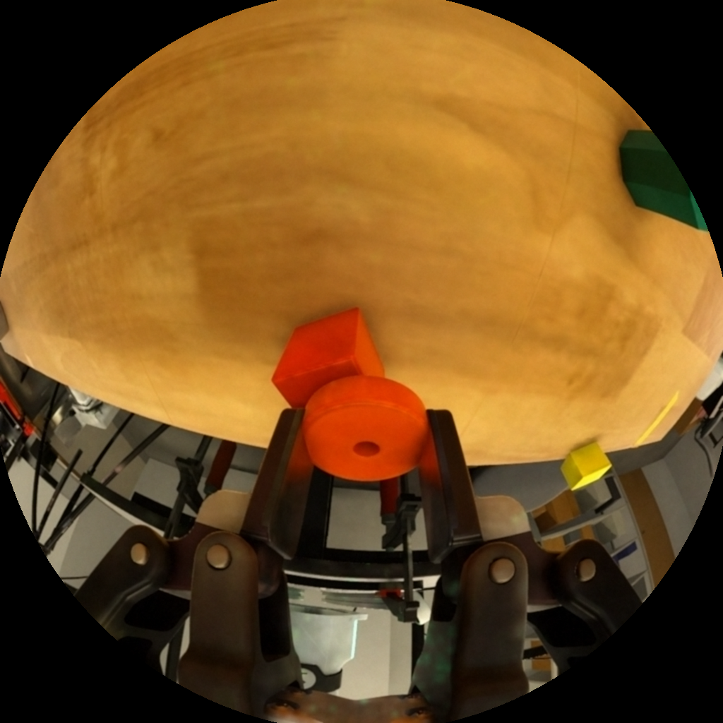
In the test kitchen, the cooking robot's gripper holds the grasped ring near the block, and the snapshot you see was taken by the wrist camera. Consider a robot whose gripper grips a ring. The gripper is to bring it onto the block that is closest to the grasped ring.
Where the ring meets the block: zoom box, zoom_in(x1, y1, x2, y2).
zoom_in(210, 290, 480, 560)
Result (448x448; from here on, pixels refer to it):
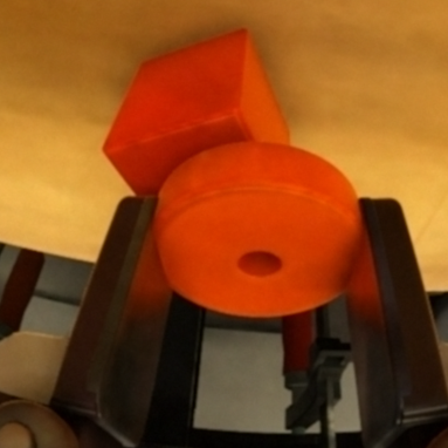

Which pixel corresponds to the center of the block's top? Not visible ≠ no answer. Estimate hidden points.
x=202, y=193

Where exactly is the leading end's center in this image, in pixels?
x=258, y=220

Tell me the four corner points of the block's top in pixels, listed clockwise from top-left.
x=97, y=149, x=238, y=108, x=296, y=229, x=177, y=251

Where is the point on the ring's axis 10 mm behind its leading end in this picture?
x=256, y=264

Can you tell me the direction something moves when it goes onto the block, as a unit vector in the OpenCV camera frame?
[0.04, -0.60, 0.80]

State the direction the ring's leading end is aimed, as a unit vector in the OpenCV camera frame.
[0.04, -0.56, 0.83]

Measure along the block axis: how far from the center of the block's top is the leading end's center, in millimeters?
6 mm

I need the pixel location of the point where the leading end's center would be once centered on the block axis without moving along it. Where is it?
x=198, y=216

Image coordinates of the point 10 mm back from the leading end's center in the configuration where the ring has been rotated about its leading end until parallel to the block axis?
x=256, y=266

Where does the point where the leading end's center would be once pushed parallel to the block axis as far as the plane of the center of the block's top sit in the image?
x=259, y=196

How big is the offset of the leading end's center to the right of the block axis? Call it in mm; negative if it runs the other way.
11

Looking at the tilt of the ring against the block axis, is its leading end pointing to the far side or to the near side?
far side

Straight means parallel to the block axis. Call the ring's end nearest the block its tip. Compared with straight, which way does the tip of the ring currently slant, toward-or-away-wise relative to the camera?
Away from the camera
